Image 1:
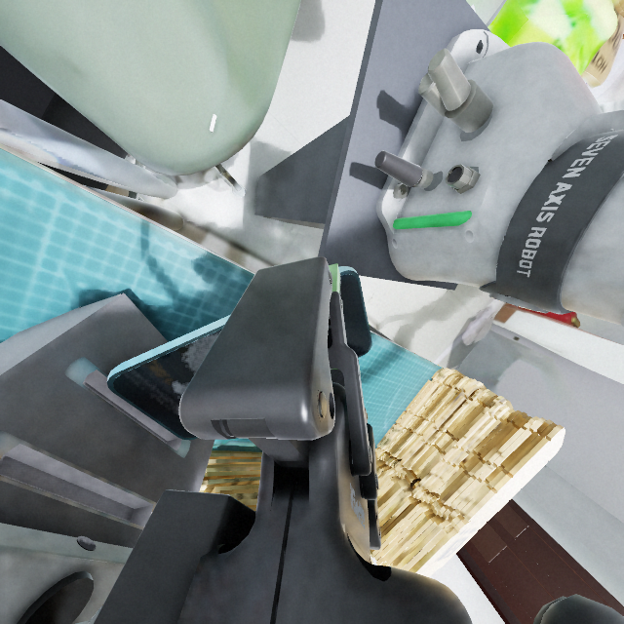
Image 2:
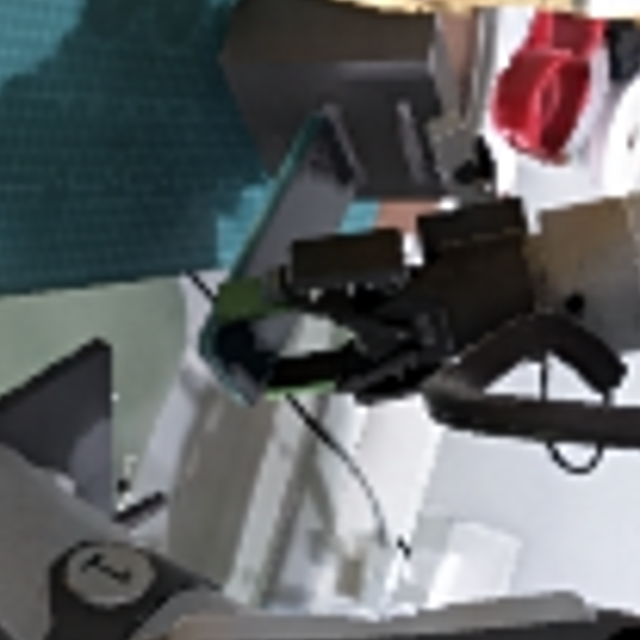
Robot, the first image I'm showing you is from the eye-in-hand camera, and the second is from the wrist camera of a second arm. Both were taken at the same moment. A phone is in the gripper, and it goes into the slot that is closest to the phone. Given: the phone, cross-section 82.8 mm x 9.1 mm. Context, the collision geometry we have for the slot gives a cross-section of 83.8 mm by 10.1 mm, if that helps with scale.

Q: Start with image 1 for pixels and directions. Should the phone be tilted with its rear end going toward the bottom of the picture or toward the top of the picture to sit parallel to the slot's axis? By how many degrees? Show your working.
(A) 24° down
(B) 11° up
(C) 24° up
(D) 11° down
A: Leading end at (149, 412)
50 mm back along its center line: (219, 379)
If it were straight, that would be at (216, 394)
The difference has a component of 14.2 px toward the top of the picture
At about 1.52 px/mm, that's 14.2 / 1.52 = 9.3 mm
Its rear end leans asin(9.3 / 50) = 11° that way, so its leading end points toward the bottom of the picture
Answer: D
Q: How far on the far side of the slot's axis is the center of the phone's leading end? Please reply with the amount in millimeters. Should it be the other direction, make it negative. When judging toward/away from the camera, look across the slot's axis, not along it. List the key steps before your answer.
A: Image 1: leading end at (149, 412), slot at (141, 415)
Image 2: leading end at (338, 145), slot at (344, 144)
Let g be the gap along the axis, d the offset away from image 1's camera, and s the offset downward in image 1
s ≈ -0.3 mm
In image 1 it looks 4.3 mm out along the axis: 0.68 g + 0.73 d = 4.3
In image 2 it looks 1.2 mm out along the axis: 0.83 g - 0.27 d - 0.49 s = 1.2
Solving: g = 2.4 mm, d = 3.6 mm
Answer: +3.6
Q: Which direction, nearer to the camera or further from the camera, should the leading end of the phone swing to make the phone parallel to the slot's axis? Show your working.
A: If it were straight, the phone would be seen about 44° from end-on
It's seen about 54° from end-on
Its rear end leans 54 - 44 = 10° further from the camera, so its leading end points nearer to the camera
Answer: further
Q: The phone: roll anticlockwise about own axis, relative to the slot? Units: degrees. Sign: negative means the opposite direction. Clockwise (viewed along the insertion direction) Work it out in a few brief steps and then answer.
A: Across its leading end, its midline runs from (106, 382) to (182, 435)
Matched to the slot, that would run from (107, 380) to (182, 437)
So it's rolled about 2° anticlockwise
Answer: +2
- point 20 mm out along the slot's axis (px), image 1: (168, 408)
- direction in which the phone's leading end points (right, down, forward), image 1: [-0.90, 0.42, -0.10]
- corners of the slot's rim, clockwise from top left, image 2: (320, 103), (337, 103), (366, 182), (351, 182)
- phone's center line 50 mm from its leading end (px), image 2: (306, 212)
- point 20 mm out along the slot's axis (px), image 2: (339, 171)
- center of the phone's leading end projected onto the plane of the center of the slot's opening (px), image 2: (339, 142)
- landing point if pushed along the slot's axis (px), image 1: (146, 413)
